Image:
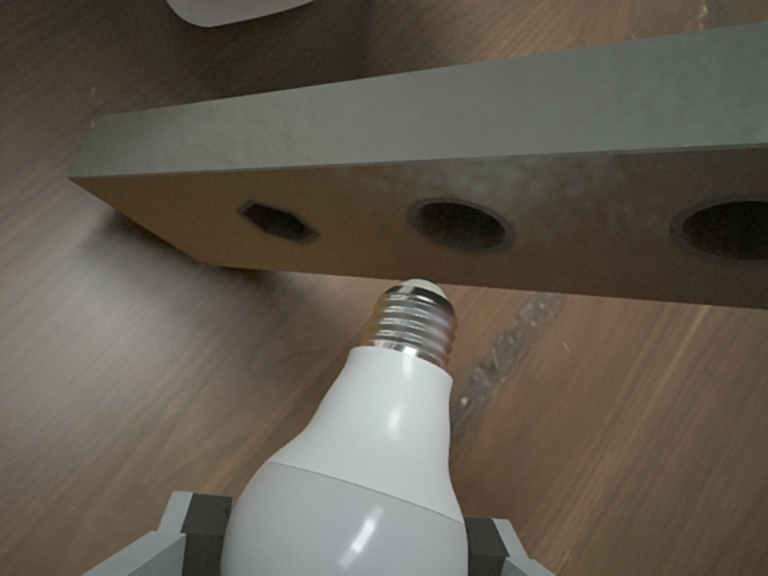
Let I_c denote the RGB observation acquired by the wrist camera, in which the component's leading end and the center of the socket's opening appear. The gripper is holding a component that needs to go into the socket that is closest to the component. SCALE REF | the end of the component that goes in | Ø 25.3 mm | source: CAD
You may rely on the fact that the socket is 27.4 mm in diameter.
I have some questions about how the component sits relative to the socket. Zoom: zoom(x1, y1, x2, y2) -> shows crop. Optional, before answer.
zoom(140, 116, 600, 576)
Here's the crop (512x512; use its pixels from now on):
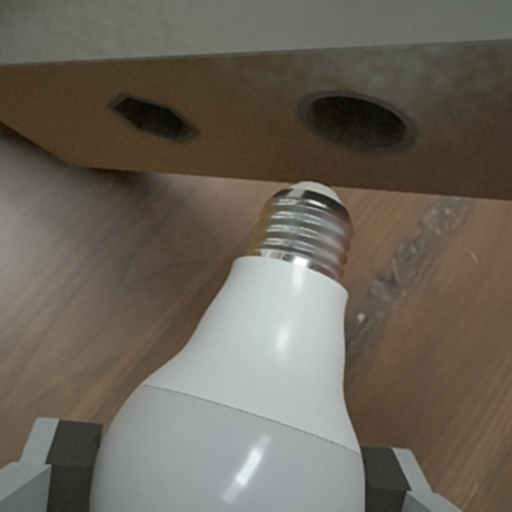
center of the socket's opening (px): (356, 123)
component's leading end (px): (317, 185)
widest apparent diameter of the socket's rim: 103 px
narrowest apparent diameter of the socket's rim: 46 px
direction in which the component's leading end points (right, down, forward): [0.28, -0.87, 0.39]
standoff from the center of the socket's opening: 17 mm
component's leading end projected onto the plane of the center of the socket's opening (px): (333, 128)
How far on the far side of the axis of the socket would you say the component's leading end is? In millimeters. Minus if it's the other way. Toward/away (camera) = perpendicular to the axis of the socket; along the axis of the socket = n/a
7
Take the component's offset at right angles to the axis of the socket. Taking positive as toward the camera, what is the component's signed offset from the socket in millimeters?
-7 mm
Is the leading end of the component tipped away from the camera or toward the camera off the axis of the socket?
away
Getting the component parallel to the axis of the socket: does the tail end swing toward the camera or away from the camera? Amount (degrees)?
4.8 deg away
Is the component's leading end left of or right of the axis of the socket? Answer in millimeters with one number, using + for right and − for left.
-5
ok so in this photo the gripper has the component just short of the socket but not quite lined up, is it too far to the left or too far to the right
too far to the left
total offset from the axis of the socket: 9 mm
